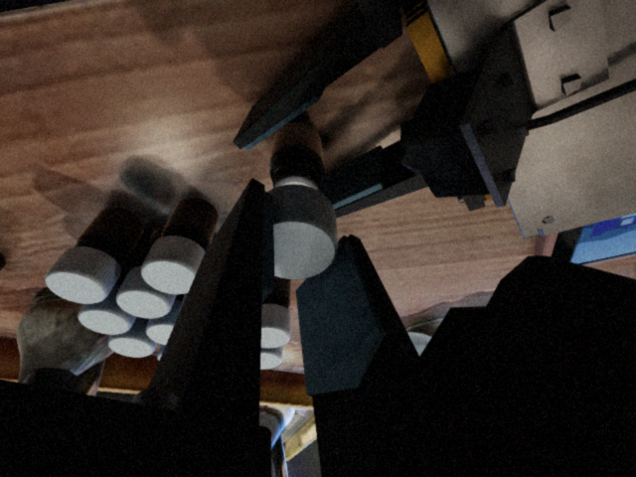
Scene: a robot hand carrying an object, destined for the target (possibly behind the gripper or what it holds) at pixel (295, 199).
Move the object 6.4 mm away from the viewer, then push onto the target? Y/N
Yes. It's already straight, so go ahead.
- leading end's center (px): (294, 218)
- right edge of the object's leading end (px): (335, 220)
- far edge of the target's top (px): (295, 216)
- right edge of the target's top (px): (317, 200)
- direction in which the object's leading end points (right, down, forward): [-0.03, -0.69, 0.72]
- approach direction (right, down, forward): [-0.03, -0.68, 0.74]
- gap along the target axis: 19.7 mm
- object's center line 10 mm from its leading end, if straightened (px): (294, 238)
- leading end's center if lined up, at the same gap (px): (294, 232)
